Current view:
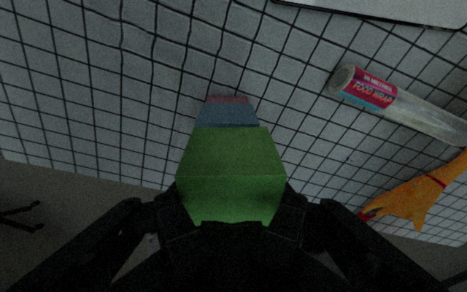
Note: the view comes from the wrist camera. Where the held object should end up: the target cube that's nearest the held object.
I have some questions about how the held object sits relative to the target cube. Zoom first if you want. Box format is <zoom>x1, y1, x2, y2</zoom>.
<zoom>160, 70, 310, 220</zoom>
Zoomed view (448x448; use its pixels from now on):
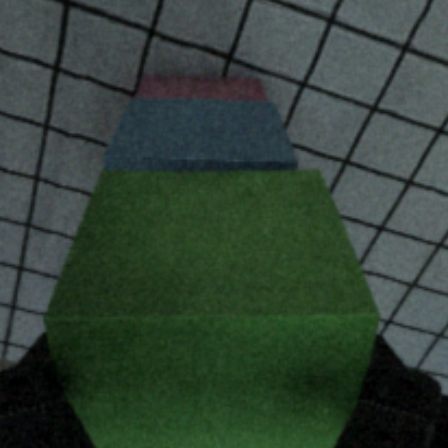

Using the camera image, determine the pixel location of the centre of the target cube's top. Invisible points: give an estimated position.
(198, 244)

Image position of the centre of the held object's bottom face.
(211, 254)

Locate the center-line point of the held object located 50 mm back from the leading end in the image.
(212, 358)

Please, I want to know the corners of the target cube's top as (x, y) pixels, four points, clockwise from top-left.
(99, 155), (300, 162), (279, 316), (113, 312)

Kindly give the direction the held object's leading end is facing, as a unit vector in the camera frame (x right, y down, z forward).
[-0.02, -0.54, 0.84]

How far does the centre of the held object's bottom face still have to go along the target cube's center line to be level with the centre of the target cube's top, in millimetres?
12.3 mm

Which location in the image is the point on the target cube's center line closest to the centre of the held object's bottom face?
(197, 262)

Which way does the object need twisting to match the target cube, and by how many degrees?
Clockwise, 2.1°

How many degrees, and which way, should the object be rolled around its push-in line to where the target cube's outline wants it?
2.1° clockwise.

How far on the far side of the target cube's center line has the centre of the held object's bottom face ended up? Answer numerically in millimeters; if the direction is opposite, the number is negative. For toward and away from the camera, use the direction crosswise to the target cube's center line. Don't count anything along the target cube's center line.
-3.5

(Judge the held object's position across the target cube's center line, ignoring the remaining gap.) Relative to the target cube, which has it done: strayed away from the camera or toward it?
toward

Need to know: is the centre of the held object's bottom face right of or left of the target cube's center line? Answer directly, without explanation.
Right

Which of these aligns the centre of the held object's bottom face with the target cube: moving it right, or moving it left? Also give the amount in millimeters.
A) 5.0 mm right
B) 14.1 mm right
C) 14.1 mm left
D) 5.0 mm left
D

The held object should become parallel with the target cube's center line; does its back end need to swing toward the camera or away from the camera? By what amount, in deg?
Toward, 1.0 degrees
